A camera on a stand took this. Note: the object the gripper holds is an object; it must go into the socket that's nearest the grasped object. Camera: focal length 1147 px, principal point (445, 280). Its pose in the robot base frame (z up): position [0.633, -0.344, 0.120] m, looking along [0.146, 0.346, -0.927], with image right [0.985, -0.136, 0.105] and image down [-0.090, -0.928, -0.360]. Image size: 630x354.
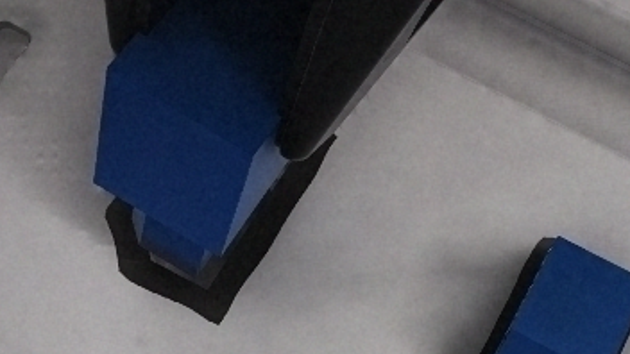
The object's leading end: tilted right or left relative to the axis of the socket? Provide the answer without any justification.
left
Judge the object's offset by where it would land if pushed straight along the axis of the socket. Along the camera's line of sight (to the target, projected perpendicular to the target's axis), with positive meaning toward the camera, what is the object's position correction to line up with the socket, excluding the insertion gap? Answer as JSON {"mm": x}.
{"mm": -2.1}
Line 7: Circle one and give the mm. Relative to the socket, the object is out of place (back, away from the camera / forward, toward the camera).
Forward, toward the camera, 2.1 mm
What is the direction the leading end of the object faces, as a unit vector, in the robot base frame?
[-0.23, -0.07, -0.97]
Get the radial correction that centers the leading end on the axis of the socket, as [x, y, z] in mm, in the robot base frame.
[0.6, 2.2, 0.0]
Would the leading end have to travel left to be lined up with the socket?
no
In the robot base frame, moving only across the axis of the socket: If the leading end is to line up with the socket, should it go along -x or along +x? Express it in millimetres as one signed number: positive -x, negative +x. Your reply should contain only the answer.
-0.6
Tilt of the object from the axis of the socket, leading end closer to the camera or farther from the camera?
closer
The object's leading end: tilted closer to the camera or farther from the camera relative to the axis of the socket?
closer
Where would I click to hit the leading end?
(204, 193)
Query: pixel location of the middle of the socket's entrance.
(213, 192)
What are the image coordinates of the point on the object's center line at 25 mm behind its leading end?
(251, 32)
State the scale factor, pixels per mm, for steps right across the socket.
10.2
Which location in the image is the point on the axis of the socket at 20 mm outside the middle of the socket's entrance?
(193, 89)
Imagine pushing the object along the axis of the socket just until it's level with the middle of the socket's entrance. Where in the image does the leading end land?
(208, 212)
